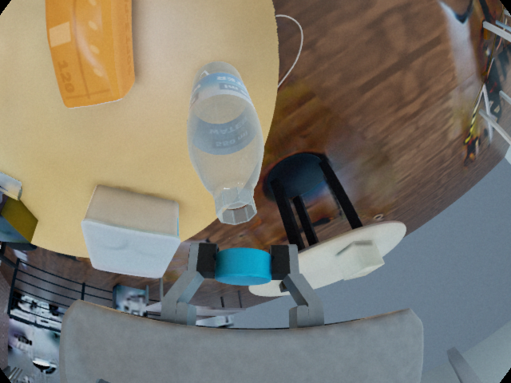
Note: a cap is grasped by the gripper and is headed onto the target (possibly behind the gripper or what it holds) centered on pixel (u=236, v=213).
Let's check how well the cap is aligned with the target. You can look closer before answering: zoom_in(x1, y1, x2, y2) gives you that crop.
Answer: zoom_in(170, 180, 300, 310)
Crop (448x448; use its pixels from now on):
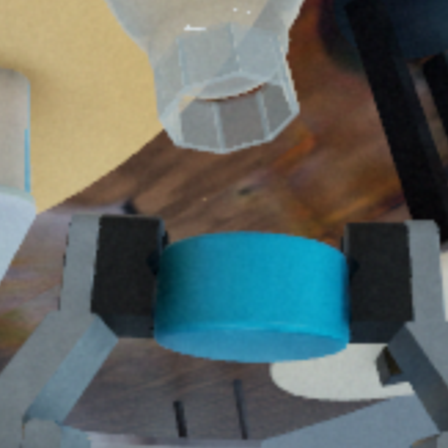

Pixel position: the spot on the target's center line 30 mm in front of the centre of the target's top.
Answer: [258, 270]

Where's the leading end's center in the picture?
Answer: [253, 259]

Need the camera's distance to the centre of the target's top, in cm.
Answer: 13.2 cm

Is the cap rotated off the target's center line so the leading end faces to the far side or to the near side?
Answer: near side

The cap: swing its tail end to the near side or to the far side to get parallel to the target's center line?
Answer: near side

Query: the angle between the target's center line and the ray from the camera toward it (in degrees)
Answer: 56°

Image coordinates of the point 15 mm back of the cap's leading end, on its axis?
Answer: [251, 348]

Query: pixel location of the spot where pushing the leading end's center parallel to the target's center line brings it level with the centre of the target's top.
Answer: [229, 128]

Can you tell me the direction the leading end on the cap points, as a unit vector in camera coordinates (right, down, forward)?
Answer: [0.01, -0.83, 0.56]

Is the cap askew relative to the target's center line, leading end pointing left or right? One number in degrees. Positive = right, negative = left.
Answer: +12

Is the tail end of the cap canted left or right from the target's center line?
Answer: left

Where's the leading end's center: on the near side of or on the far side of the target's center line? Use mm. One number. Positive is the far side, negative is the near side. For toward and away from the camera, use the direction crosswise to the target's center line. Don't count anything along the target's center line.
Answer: +4

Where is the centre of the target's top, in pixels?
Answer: [230, 115]

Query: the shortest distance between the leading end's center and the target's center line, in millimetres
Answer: 4 mm
